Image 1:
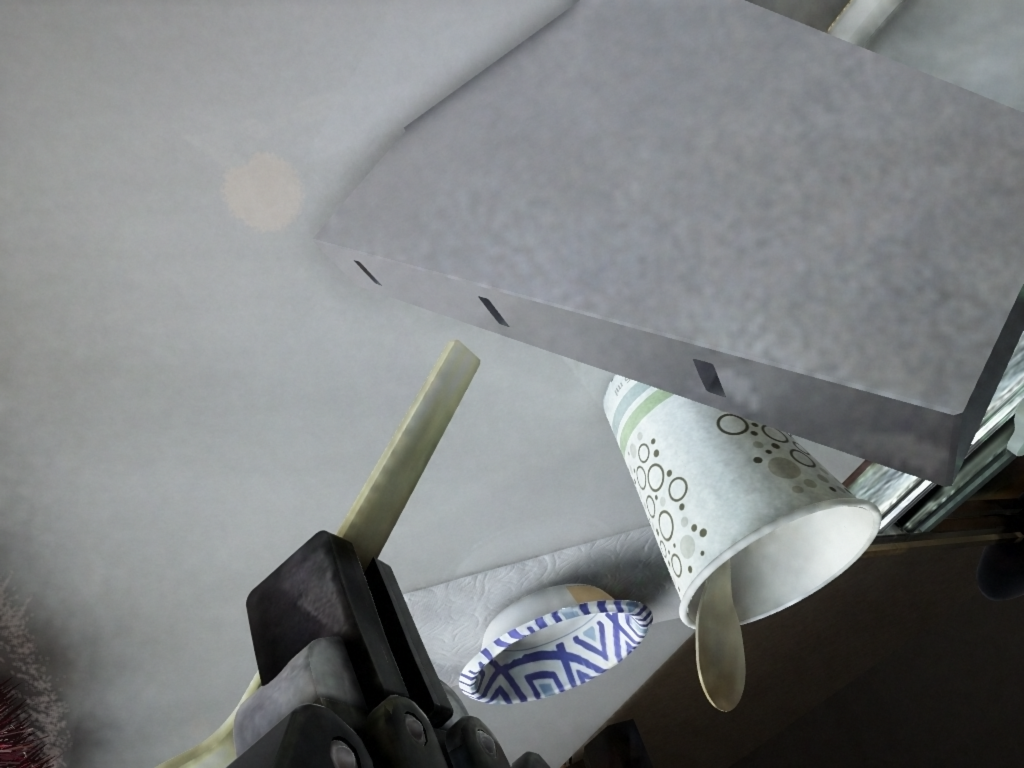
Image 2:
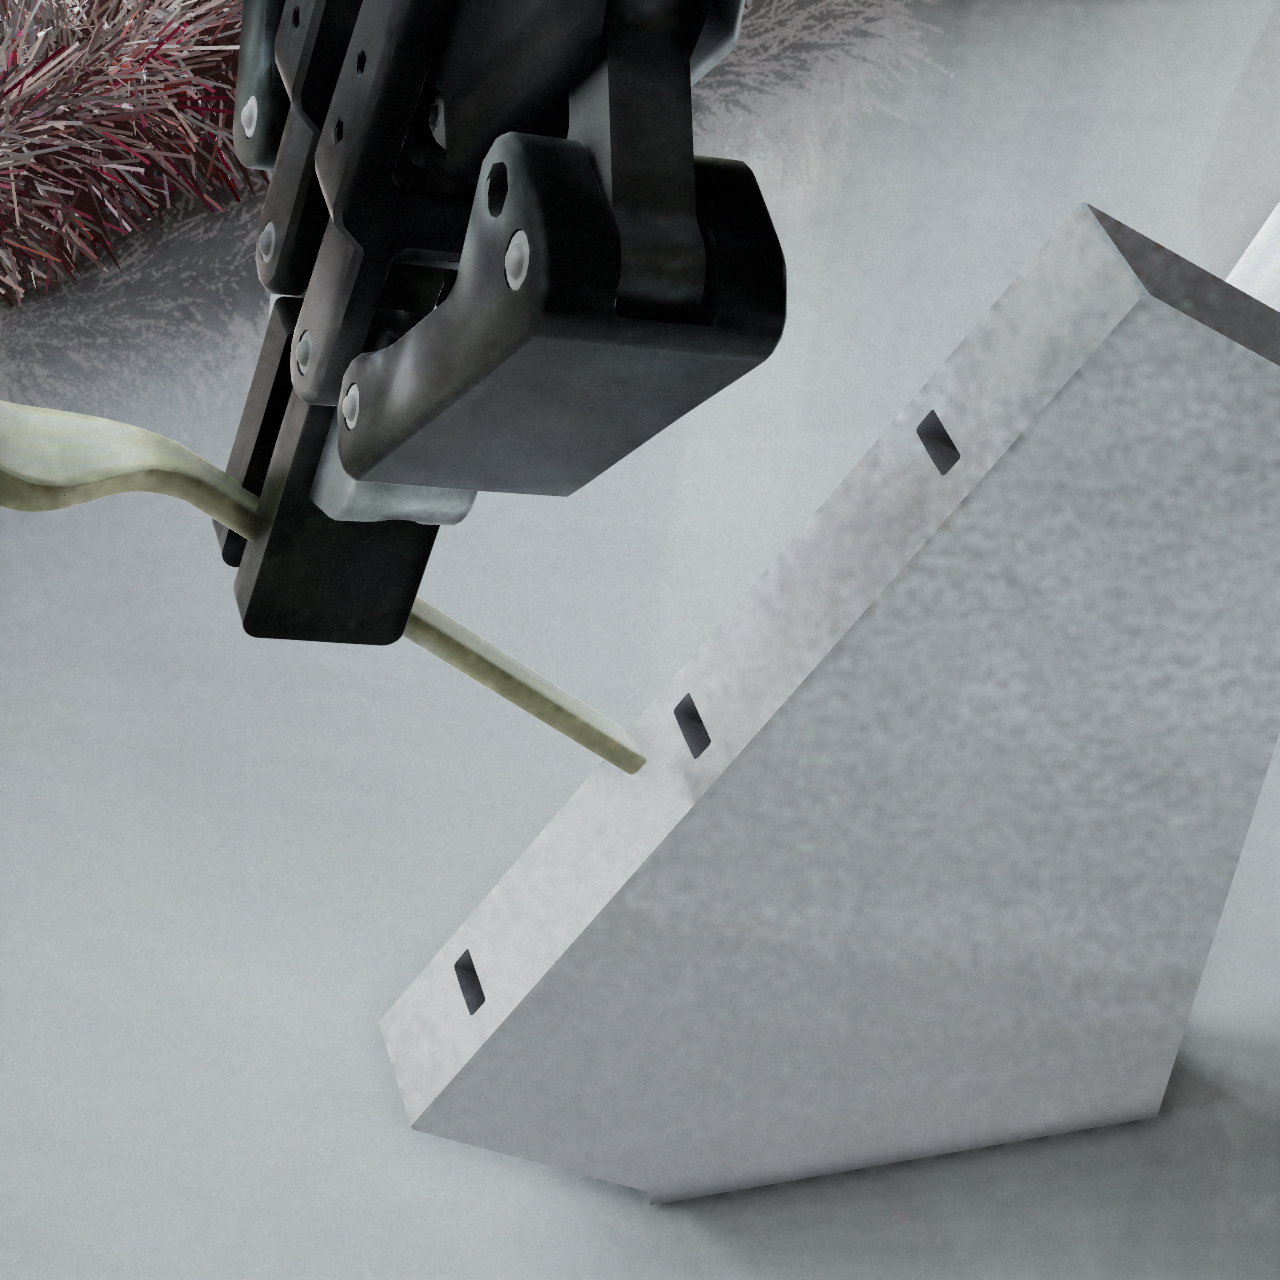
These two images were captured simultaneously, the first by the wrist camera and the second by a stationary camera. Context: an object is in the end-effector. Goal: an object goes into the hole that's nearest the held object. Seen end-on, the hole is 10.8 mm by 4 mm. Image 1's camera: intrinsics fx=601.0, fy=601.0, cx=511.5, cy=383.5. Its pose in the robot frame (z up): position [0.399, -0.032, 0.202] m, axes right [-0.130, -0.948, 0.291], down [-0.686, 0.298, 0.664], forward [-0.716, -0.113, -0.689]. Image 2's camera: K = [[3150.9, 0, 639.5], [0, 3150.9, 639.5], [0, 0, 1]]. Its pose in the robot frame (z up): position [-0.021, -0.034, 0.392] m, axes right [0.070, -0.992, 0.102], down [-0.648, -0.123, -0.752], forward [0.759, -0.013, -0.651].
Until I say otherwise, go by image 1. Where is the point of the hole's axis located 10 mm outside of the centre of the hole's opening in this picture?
(469, 345)
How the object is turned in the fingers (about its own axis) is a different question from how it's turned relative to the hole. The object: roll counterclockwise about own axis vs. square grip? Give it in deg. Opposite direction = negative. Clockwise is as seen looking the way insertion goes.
12
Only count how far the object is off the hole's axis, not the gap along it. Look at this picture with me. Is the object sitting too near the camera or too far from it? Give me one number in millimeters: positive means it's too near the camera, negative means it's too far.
-6.7 mm
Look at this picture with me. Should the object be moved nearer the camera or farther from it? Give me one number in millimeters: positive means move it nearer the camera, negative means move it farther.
+6.7 mm
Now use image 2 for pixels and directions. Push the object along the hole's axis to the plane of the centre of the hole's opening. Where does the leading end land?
(680, 771)
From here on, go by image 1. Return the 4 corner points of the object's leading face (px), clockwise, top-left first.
(448, 338), (456, 338), (482, 361), (474, 361)
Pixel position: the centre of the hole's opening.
(493, 311)
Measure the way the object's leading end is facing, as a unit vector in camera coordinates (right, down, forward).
[0.43, -0.83, 0.36]
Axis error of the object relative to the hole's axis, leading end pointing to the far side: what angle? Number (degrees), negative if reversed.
8
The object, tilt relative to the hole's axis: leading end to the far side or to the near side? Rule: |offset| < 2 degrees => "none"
Far side
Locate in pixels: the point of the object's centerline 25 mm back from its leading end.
(415, 440)
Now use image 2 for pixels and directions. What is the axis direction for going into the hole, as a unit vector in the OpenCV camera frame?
[0.75, 0.30, 0.58]
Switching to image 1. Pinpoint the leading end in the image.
(465, 350)
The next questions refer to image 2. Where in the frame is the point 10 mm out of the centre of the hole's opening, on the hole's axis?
(638, 706)
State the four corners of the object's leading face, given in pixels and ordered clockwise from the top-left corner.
(620, 725), (649, 762), (634, 779), (606, 741)
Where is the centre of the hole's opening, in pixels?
(691, 726)
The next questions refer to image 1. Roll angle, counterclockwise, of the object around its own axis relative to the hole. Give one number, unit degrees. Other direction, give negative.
11
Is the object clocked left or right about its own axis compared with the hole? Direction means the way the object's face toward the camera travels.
Left
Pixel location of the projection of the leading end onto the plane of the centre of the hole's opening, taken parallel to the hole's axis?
(488, 318)
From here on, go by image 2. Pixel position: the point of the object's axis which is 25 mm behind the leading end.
(508, 677)
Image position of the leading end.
(627, 752)
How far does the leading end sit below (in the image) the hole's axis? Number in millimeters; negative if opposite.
6.6
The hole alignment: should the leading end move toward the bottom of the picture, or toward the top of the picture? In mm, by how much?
6.6 mm up
